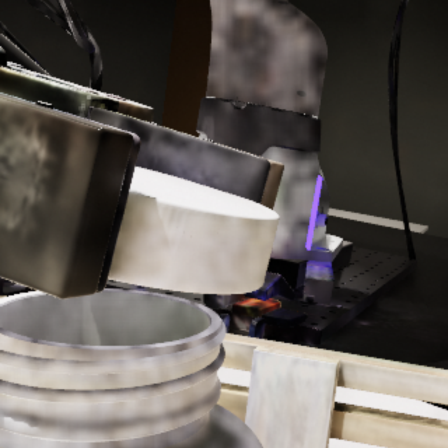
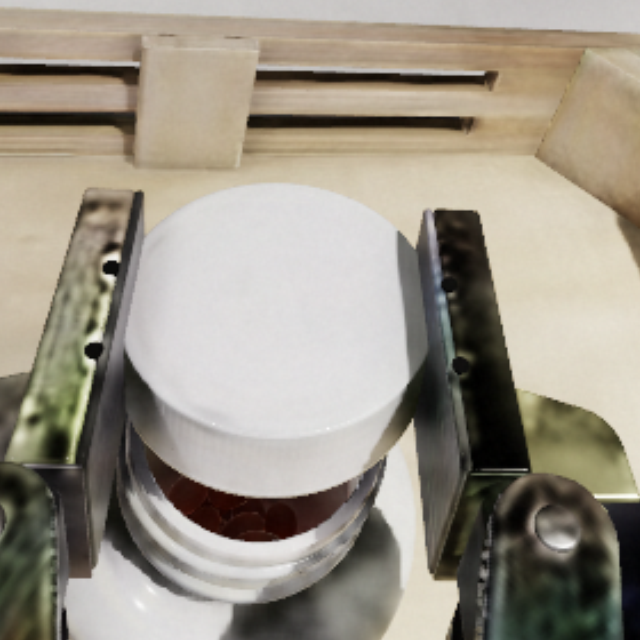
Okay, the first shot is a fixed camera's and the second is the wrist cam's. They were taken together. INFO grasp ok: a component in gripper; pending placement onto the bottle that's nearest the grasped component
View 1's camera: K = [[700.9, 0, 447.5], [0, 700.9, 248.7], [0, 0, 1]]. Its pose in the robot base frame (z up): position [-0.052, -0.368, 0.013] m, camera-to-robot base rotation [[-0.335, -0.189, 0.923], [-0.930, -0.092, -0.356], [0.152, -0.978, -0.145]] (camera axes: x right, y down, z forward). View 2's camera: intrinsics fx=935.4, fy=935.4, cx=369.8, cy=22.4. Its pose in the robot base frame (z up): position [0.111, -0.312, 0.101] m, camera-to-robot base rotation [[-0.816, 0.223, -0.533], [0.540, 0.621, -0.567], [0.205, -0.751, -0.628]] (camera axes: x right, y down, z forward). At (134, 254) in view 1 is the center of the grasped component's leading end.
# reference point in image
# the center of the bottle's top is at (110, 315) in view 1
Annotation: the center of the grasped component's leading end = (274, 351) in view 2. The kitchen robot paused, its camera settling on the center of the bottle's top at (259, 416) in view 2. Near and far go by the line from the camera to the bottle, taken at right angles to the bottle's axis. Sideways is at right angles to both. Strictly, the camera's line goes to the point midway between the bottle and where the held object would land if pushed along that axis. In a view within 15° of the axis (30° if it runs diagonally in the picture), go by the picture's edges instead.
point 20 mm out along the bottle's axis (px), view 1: (121, 190)
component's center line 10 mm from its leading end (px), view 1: (150, 192)
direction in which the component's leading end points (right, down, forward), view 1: [-0.28, 0.96, 0.08]
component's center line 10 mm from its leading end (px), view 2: (279, 300)
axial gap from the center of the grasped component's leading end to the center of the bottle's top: 10.6 mm
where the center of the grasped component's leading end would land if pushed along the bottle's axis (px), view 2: (263, 391)
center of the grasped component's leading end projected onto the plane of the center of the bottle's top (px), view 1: (128, 319)
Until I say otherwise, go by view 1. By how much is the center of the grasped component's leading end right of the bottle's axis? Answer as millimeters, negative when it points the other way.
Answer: 2.7
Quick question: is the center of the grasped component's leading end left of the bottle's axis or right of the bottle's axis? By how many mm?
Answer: 2.7 mm right
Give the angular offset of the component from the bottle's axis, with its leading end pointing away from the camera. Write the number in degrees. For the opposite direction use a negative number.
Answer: 0
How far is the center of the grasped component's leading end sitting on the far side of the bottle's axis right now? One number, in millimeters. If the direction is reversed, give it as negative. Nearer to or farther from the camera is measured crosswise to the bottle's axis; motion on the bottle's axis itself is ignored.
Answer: -2.3
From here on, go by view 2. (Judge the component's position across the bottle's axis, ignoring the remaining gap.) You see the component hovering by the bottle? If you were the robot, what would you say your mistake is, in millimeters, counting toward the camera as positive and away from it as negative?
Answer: -3.6 mm
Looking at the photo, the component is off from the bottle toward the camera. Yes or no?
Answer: No
